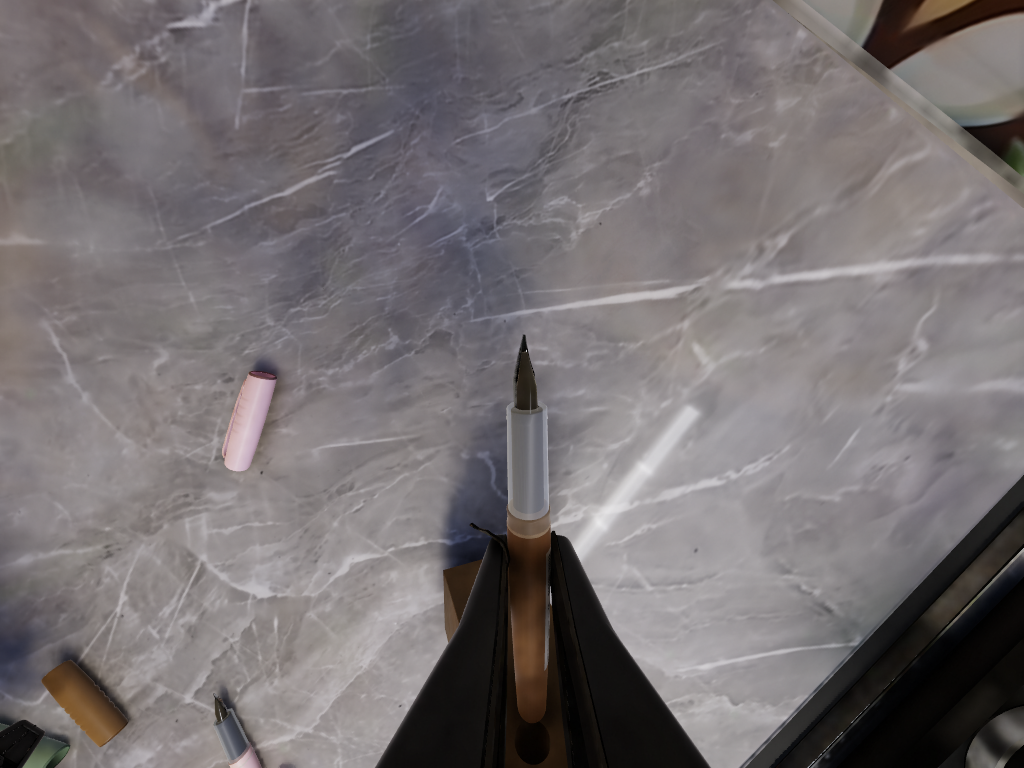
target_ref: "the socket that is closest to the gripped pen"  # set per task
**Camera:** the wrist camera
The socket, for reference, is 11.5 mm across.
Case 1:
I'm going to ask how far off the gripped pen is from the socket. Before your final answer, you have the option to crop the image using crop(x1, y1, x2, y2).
crop(360, 488, 640, 768)
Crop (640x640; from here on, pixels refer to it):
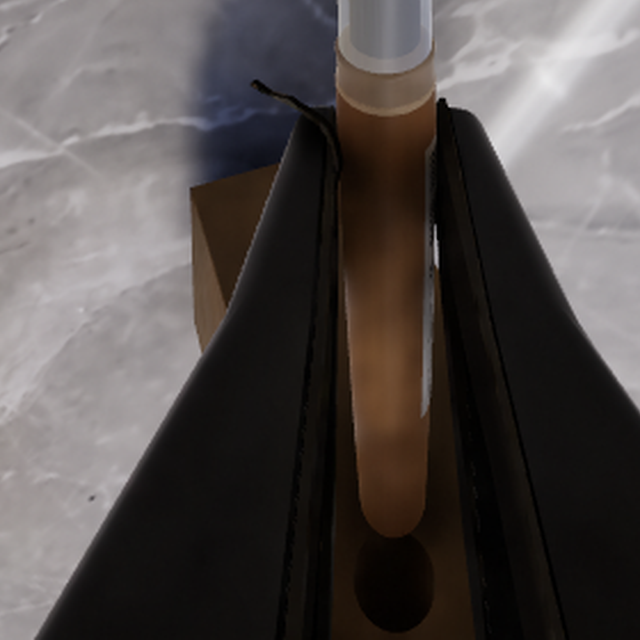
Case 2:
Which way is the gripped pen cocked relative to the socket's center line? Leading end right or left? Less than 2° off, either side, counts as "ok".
ok
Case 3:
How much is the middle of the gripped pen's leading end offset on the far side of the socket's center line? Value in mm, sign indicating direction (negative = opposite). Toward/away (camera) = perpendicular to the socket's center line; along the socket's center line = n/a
7
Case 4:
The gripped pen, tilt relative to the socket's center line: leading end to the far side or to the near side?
Far side
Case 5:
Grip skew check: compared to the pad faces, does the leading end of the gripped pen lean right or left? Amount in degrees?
0°
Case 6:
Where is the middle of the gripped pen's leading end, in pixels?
[392, 502]
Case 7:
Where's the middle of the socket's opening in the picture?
[394, 577]
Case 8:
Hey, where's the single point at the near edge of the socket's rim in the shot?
[394, 632]
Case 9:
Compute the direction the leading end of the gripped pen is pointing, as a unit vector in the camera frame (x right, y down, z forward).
[0.03, 0.96, 0.28]
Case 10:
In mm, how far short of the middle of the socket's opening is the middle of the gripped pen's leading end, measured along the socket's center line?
3 mm
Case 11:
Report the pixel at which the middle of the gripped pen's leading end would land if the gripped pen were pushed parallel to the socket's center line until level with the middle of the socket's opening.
[392, 517]
